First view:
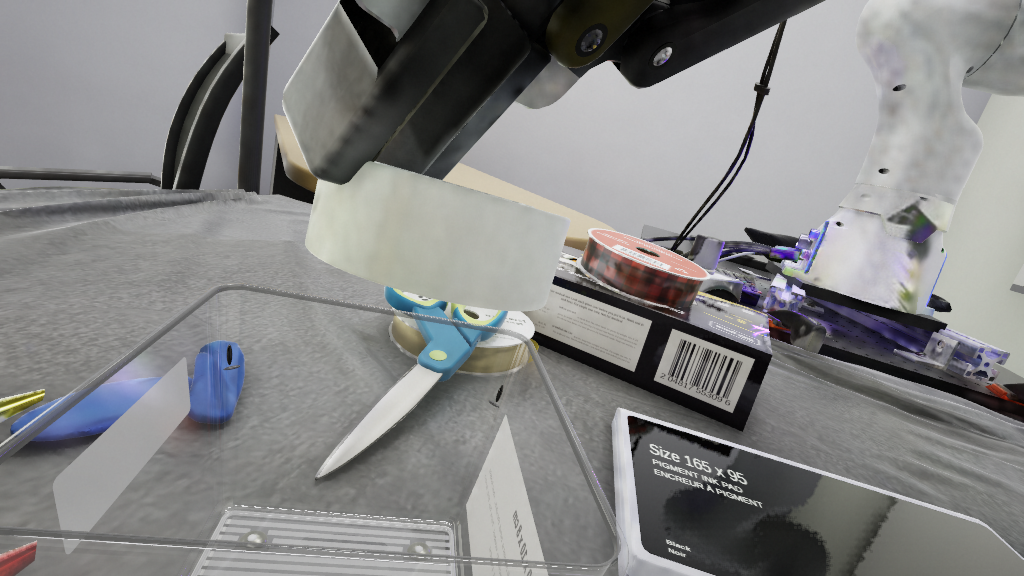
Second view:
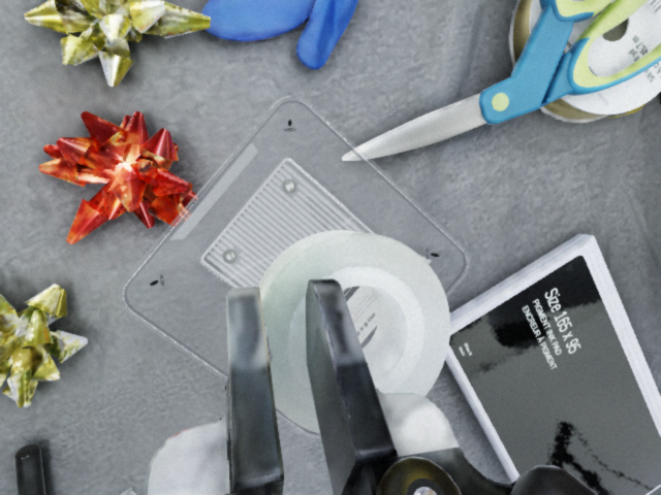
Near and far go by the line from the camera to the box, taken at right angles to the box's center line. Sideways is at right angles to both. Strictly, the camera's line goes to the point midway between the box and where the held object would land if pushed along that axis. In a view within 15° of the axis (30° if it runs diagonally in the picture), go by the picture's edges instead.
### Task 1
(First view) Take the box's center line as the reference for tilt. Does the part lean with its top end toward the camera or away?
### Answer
away

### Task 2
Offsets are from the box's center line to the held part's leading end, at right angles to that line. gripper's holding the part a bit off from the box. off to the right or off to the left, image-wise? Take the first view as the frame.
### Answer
to the right

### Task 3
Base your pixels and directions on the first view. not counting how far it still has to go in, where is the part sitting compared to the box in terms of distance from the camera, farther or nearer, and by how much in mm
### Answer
farther, 1 mm

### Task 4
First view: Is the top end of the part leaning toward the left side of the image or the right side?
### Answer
Right side

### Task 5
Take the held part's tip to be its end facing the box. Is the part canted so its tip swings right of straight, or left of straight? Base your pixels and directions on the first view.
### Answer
Left

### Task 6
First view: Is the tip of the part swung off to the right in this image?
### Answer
No.
